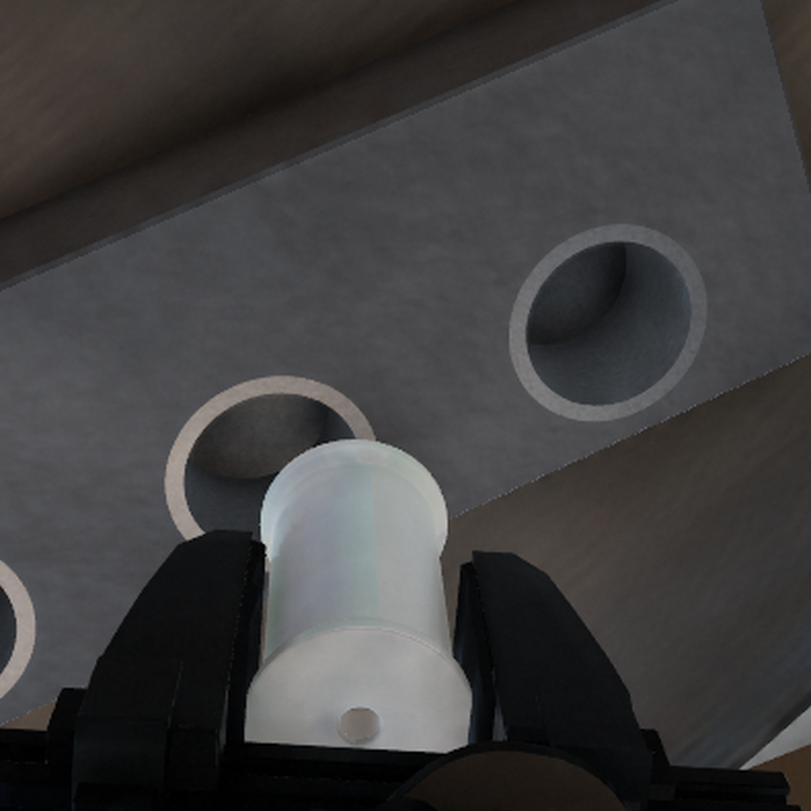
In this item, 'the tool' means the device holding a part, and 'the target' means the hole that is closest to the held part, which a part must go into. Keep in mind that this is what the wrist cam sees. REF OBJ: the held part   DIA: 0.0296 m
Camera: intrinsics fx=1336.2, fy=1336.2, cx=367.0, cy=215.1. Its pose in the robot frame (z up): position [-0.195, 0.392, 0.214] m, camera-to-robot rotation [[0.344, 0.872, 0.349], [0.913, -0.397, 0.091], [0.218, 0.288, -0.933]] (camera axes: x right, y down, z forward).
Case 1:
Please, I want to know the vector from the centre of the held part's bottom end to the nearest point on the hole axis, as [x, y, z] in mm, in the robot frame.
[-3.0, -9.5, 0.0]
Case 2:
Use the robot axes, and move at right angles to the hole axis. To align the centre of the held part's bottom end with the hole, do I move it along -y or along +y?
-y
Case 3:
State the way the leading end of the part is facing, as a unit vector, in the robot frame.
[0.04, 0.19, -0.98]
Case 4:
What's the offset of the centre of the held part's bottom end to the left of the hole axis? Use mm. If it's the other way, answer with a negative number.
-10
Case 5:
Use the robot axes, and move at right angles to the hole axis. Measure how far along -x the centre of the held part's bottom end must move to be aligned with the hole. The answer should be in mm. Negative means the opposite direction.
3
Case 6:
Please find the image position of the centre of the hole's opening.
(274, 476)
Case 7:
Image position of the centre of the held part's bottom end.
(353, 521)
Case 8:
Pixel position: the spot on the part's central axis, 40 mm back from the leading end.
(358, 685)
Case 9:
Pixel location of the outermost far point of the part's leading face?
(380, 597)
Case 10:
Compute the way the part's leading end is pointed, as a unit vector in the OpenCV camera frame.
[-0.03, -0.32, 0.95]
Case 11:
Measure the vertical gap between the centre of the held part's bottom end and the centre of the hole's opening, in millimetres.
19 mm
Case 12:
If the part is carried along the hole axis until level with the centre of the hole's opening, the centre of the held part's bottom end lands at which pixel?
(331, 467)
